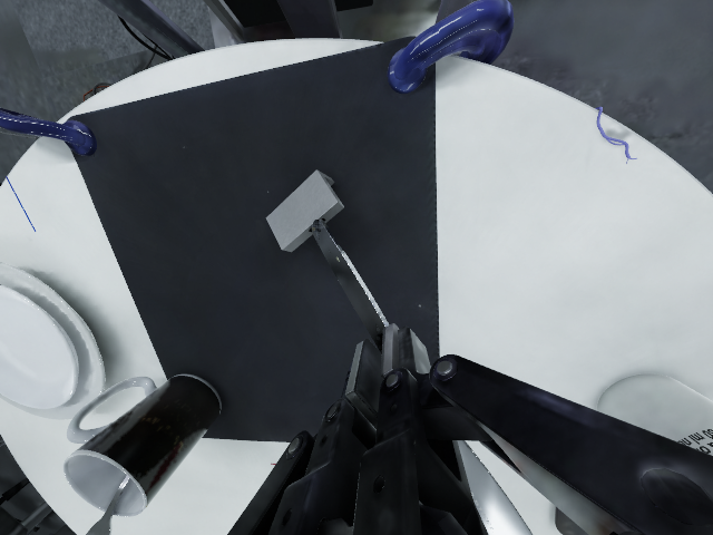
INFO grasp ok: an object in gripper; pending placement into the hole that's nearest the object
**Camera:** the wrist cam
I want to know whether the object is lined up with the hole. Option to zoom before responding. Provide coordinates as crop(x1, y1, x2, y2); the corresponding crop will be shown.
crop(250, 170, 370, 290)
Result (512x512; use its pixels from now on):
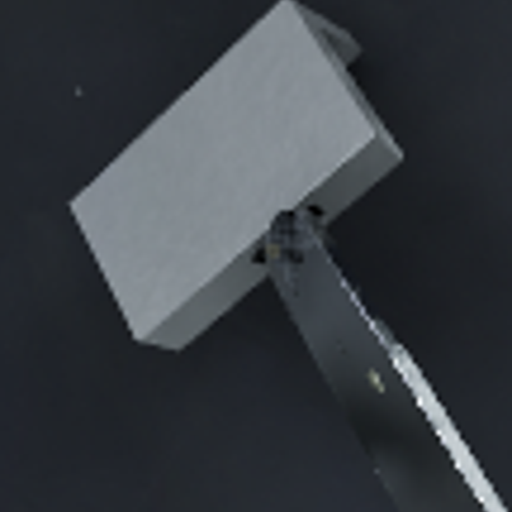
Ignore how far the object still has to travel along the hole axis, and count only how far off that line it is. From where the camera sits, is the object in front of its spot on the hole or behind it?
in front
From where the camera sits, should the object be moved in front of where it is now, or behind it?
behind
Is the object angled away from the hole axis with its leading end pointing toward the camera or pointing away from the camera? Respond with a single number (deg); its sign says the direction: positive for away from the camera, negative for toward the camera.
1.5
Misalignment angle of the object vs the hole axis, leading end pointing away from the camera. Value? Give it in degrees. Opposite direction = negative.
1.5
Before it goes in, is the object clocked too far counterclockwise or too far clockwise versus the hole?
counterclockwise
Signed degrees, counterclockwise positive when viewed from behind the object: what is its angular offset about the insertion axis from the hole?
+23.2
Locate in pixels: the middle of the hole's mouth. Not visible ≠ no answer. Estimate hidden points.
(287, 235)
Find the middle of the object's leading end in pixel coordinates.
(279, 222)
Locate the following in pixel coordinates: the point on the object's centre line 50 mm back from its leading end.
(428, 471)
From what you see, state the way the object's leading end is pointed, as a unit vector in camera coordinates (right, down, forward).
[-0.51, -0.80, 0.33]
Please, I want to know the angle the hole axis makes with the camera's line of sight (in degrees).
57.2°
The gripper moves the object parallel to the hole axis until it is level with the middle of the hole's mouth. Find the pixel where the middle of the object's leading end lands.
(275, 216)
